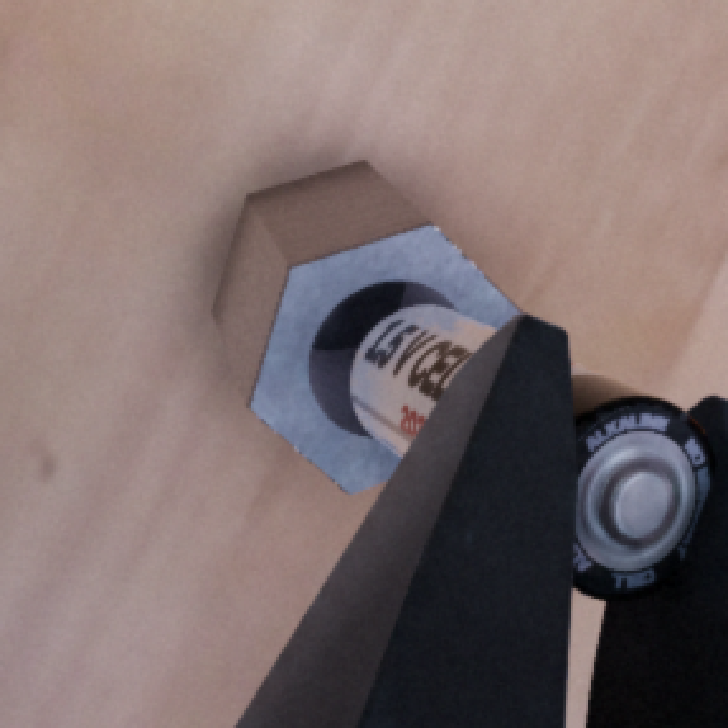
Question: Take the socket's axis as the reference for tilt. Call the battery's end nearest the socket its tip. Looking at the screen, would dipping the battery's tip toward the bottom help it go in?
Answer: No
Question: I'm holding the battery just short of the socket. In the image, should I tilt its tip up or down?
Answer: Up
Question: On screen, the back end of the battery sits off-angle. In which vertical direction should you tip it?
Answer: Down
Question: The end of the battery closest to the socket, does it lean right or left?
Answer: It leans left.
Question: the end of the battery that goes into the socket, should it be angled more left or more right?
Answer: right
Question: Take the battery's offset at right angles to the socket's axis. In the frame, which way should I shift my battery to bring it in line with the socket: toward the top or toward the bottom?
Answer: bottom
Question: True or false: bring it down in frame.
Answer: True
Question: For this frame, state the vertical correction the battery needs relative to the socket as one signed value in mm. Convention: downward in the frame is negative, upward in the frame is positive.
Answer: -1 mm
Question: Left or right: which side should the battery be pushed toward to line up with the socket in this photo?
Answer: left
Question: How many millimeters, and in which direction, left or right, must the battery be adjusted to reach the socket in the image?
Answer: 1 mm, left
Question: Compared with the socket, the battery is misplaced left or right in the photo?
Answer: Right
